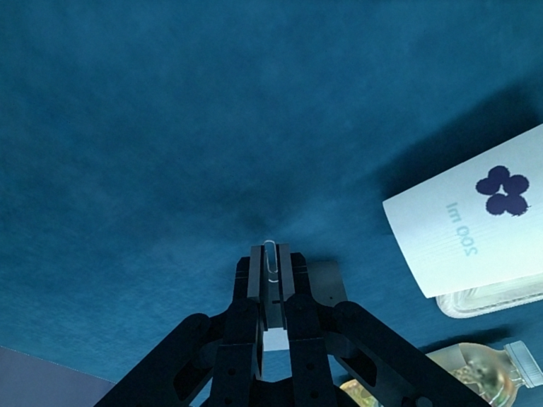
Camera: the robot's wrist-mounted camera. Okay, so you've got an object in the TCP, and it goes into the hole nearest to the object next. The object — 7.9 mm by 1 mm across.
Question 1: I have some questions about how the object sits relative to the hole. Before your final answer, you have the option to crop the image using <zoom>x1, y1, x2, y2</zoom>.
<zoom>220, 230, 320, 330</zoom>
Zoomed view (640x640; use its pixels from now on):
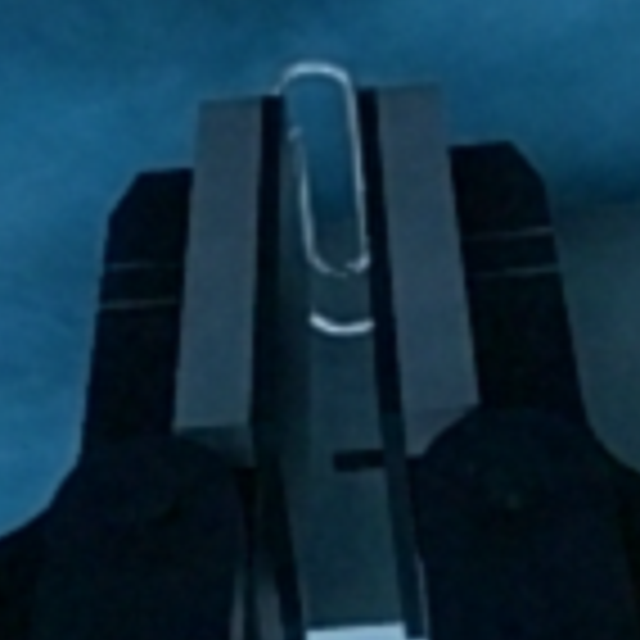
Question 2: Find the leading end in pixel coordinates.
(349, 331)
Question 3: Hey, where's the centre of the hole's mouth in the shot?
(379, 458)
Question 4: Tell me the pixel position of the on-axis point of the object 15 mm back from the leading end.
(332, 194)
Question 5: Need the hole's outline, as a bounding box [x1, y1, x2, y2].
[330, 445, 429, 472]
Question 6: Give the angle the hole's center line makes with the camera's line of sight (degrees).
30°
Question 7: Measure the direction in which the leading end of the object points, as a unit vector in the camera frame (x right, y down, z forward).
[0.10, 0.85, 0.51]
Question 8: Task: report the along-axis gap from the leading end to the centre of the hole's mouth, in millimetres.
21 mm
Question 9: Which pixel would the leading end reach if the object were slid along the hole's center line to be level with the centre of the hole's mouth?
(342, 461)
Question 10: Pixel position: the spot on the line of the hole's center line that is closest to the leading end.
(389, 328)
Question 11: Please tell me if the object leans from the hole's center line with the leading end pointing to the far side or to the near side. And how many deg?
near side, 13°
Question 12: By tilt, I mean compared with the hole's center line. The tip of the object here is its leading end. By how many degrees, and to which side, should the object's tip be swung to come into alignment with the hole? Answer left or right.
8 degrees, left
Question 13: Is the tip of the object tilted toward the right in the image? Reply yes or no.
yes
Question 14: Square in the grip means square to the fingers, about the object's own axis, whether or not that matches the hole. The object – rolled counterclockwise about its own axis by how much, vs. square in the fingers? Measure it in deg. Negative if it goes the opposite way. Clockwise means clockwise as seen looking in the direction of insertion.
0
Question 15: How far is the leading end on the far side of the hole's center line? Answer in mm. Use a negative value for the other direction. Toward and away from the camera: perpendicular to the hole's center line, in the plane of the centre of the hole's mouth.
-1
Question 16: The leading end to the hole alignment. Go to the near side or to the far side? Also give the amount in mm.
far side, 1 mm
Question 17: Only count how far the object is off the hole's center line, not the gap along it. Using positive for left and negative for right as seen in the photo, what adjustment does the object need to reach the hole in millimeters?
-3 mm
